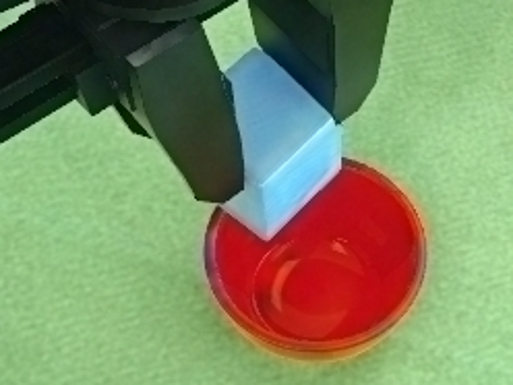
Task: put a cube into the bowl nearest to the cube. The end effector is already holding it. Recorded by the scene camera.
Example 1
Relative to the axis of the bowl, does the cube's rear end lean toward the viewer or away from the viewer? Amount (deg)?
0°

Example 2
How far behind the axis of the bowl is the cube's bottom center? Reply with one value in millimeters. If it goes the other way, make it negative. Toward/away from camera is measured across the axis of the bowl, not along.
16.2

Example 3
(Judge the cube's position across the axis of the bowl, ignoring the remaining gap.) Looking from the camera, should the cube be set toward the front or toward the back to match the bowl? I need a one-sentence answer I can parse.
It should be set toward the front.
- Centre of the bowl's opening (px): [317, 247]
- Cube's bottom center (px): [264, 174]
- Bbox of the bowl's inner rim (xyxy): [214, 162, 416, 340]
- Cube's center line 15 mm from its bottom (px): [260, 136]
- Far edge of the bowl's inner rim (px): [313, 161]
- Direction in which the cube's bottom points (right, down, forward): [-0.14, 0.42, 0.90]
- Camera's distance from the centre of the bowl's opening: 22.3 cm
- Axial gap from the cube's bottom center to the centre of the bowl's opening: 3.1 mm
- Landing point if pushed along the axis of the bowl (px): [265, 182]
